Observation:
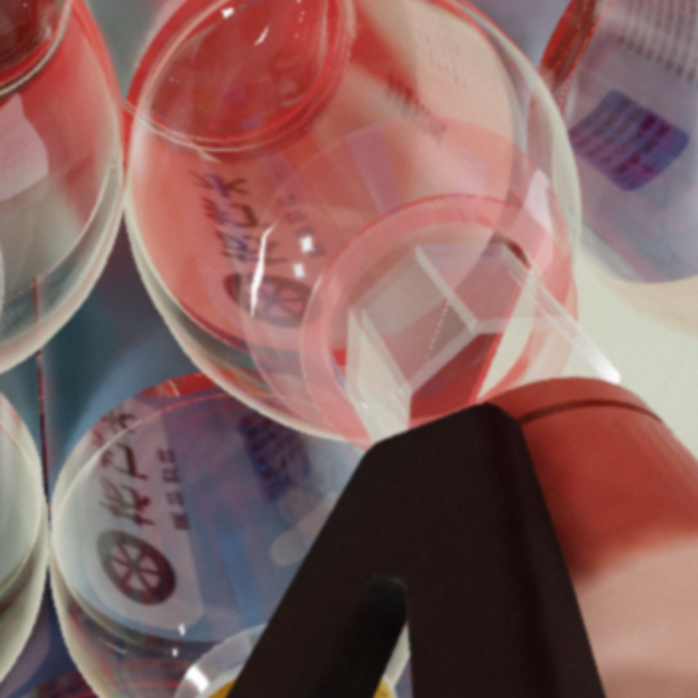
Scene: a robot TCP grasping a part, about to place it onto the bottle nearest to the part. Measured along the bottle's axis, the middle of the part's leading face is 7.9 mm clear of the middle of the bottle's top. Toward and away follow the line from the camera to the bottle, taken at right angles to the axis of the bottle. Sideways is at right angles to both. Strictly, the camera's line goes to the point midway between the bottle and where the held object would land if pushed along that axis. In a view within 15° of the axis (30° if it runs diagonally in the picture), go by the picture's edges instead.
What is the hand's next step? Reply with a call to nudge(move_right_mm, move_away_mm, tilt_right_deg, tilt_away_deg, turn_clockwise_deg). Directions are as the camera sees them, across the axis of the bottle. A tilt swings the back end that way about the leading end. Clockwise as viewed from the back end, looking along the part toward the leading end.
nudge(2.9, -3.7, -1, -5, 0)
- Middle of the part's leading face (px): [527, 514]
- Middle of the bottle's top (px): [505, 426]
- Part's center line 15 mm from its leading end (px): [604, 625]
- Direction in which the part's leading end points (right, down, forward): [-0.38, -0.62, 0.68]
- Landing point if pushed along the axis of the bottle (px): [497, 467]
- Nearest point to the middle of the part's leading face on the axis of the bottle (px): [537, 471]
